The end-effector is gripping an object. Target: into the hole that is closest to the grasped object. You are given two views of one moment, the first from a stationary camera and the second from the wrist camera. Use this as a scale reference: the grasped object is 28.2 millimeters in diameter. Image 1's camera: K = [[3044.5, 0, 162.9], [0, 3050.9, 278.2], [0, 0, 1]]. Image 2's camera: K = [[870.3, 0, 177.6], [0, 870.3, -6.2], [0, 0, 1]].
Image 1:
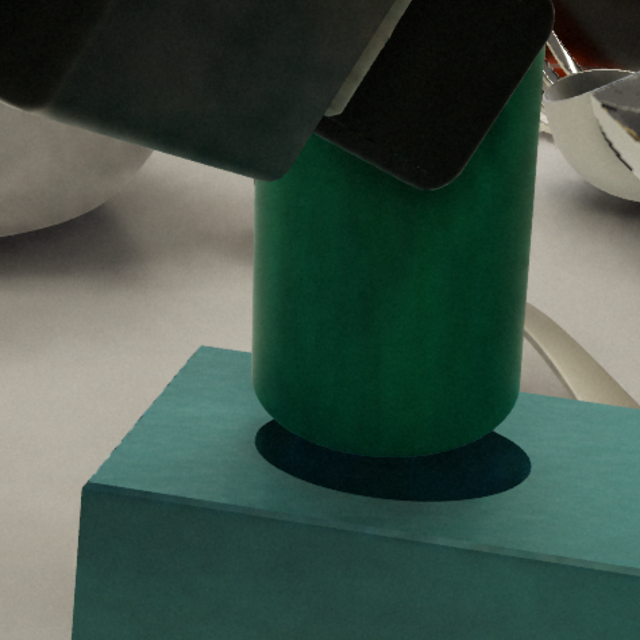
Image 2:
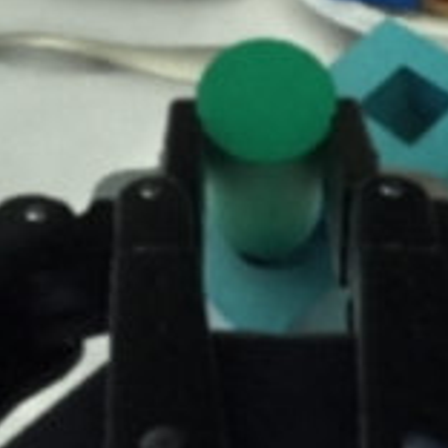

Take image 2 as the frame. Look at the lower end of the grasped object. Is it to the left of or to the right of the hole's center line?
left
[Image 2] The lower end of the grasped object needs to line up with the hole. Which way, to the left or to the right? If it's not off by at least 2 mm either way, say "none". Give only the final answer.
right
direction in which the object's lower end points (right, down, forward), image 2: [0.07, 0.56, 0.83]
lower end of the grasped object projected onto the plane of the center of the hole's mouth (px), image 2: (267, 217)
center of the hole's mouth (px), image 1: (392, 451)
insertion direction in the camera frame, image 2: [0.25, 0.71, 0.66]
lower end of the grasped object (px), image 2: (262, 203)
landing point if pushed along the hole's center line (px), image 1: (379, 442)
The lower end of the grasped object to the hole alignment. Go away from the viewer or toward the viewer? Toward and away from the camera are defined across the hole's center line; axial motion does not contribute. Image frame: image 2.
toward
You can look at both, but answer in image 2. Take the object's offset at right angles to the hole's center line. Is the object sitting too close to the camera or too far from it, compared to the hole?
Too far
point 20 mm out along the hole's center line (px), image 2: (264, 173)
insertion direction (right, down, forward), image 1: [-0.07, 0.96, 0.28]
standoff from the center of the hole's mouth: 6.8 mm
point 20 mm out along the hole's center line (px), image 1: (410, 269)
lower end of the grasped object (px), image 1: (385, 381)
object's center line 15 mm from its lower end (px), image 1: (390, 260)
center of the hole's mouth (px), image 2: (278, 218)
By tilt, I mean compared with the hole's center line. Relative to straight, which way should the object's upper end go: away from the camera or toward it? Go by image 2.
Its upper end should go away from the camera.
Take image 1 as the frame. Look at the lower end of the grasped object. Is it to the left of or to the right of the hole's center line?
left
